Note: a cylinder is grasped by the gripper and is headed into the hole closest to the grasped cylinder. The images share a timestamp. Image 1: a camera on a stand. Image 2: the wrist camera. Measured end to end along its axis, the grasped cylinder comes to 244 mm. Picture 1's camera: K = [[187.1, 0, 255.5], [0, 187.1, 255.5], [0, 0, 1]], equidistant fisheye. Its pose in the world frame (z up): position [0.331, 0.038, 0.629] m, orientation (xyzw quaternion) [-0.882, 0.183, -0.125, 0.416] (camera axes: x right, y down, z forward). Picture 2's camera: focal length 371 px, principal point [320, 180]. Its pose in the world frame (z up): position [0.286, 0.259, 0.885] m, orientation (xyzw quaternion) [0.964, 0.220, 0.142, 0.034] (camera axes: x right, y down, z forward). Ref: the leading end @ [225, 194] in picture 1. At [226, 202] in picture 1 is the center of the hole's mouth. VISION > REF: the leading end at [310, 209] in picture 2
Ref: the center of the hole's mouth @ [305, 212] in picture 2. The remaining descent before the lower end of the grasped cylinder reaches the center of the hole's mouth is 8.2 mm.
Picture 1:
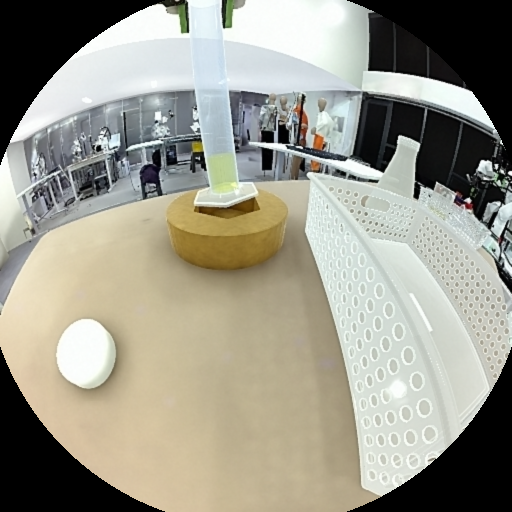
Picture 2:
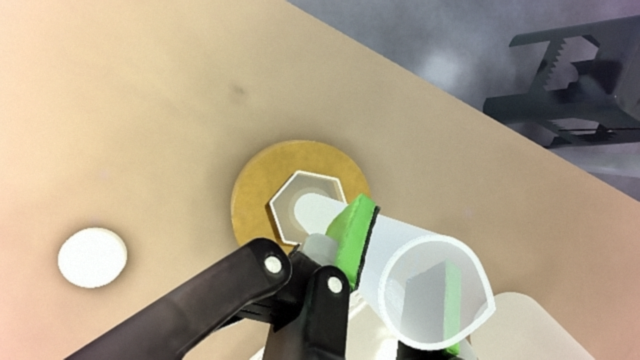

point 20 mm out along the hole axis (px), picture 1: [226, 185]
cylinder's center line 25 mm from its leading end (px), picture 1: [222, 173]
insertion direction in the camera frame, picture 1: [-0.07, 0.78, 0.62]
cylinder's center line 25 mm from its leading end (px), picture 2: [314, 212]
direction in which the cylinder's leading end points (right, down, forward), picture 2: [-0.17, -0.02, 0.99]
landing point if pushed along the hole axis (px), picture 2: [308, 208]
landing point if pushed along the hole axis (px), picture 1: [225, 201]

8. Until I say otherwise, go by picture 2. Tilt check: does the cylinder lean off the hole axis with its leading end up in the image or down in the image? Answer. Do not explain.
down

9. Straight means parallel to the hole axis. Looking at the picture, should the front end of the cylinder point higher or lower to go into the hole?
higher

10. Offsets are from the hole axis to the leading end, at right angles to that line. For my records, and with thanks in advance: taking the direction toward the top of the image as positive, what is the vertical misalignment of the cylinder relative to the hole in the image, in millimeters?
+4.5 mm

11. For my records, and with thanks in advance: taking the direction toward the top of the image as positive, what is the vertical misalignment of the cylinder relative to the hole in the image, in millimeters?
+4.5 mm
